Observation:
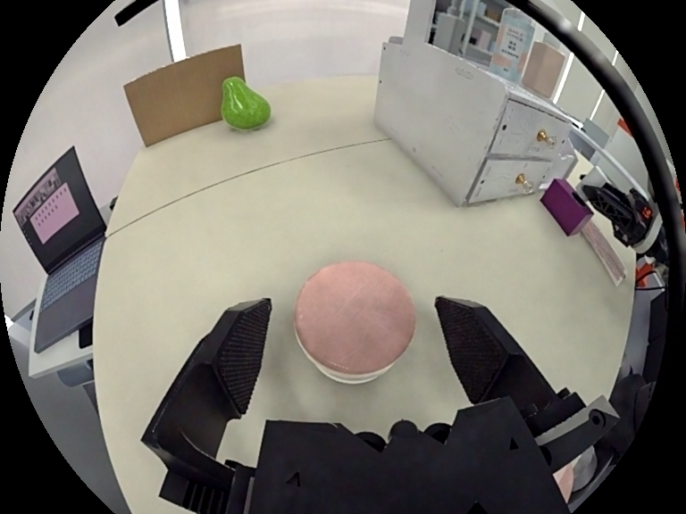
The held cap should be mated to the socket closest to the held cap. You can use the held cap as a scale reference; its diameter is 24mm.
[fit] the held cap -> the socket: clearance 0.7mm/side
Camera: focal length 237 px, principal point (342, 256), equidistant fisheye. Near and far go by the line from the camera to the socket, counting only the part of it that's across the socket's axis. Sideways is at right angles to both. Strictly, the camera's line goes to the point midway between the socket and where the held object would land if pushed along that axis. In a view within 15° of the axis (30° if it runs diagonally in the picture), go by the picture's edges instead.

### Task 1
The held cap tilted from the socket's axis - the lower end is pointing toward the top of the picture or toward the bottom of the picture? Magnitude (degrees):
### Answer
7° up

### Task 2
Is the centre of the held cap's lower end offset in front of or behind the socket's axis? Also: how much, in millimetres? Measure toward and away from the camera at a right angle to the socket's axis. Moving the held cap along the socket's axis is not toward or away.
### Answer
Hard to tell from this view: somewhere between 10.0 mm in front and 11.0 mm behind. A closer look or another angle would help.
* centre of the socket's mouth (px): (578, 199)
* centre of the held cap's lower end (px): (581, 194)
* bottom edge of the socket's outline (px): (585, 206)
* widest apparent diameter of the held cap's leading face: 19 px
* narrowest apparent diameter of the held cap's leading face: 4 px
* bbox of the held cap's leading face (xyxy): [575, 186, 587, 202]
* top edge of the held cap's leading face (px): (575, 186)
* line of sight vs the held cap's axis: 75°
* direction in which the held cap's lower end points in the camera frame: [-0.09, 0.47, 0.88]
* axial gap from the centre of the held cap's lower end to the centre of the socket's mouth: 7.5 mm
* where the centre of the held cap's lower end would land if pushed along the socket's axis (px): (578, 198)
